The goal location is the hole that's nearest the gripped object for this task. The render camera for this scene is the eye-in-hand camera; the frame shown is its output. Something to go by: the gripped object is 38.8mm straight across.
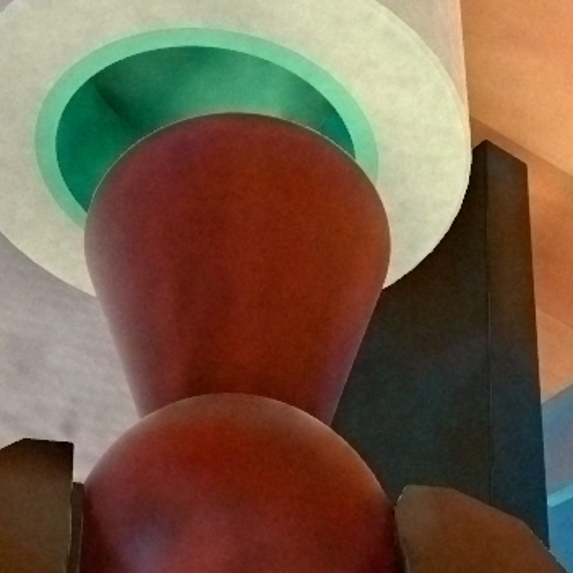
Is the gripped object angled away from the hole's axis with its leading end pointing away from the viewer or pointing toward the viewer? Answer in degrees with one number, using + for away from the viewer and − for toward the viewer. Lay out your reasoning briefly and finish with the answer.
If it were straight, the gripped object would be seen about 48° from end-on
It's seen about 32° from end-on
Its rear end leans 48 - 32 = 16° toward the viewer, so its leading end points away from the viewer
Final answer: 16
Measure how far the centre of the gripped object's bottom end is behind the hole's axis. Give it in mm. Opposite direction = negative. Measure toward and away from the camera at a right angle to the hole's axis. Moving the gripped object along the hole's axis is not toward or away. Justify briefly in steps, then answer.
Leading end at (235, 244), hole at (203, 162)
Gap along the axis ≈ 14.5 mm
Pushed straight in, it lands at (243, 165)
Its miss has a component of 2.5 px toward the viewer
Scale that way ≈ 5.24 px/mm
Offset = 2.5 / 5.24 = 0.5 mm
Final answer: -0.5
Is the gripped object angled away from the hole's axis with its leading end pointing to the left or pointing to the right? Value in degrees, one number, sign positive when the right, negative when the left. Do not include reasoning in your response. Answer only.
-3
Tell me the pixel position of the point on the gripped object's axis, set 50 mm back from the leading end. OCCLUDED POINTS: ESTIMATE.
(232, 529)
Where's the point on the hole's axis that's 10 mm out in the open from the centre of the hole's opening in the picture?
(195, 215)
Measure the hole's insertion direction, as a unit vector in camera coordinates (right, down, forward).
[0.16, -0.66, 0.73]
